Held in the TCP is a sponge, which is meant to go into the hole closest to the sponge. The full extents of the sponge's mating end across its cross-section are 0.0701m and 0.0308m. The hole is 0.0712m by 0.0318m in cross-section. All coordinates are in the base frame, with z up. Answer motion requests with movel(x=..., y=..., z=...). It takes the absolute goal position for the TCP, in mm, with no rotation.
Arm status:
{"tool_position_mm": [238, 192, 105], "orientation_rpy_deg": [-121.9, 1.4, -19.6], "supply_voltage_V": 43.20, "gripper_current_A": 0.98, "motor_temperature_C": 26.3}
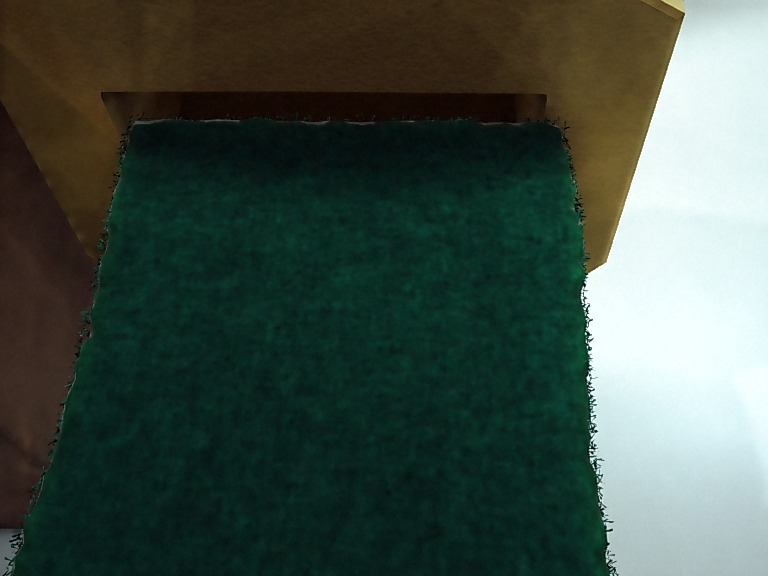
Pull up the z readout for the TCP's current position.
105
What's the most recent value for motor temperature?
26.3 C
